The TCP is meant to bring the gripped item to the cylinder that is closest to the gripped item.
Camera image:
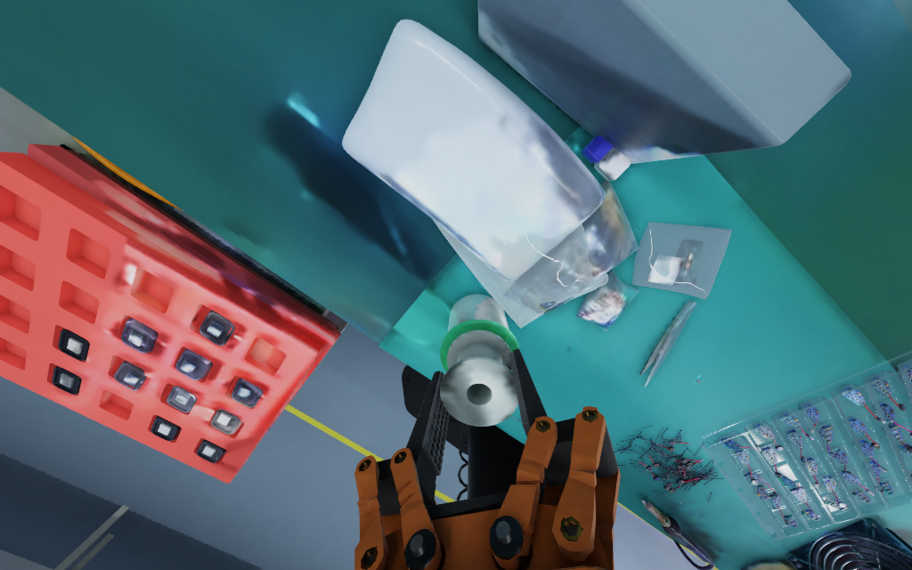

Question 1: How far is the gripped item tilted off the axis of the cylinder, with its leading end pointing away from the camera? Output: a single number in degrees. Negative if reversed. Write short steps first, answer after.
If it were straight, the gripped item would be seen about 38° from end-on
It's seen about 32° from end-on
Its tail end leans 38 - 32 = 6° nearer to the camera, so its leading end points further from the camera
=> 6
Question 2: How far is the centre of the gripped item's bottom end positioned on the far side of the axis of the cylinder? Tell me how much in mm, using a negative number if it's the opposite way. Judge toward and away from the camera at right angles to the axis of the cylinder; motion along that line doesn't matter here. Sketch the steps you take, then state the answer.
Leading end at (479, 359), cylinder at (479, 357)
Gap along the axis ≈ 10.0 mm
Pushed straight on, it lands at (479, 351)
Its miss has a component of 5.4 px nearer to the camera
Scale that way ≈ 1.03 px/mm
Offset = 5.4 / 1.03 = 5.2 mm
=> -5.2
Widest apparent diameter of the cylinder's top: 81 px
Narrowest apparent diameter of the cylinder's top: 66 px
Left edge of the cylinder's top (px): (439, 357)
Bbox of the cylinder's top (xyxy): [440, 322, 520, 388]
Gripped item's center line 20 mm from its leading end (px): (479, 375)
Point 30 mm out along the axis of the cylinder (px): (480, 383)
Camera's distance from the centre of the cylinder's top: 22.4 cm
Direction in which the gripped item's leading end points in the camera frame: [0.09, -0.28, 0.96]
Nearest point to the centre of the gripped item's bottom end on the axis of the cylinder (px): (480, 365)
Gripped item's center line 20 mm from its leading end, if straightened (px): (480, 377)
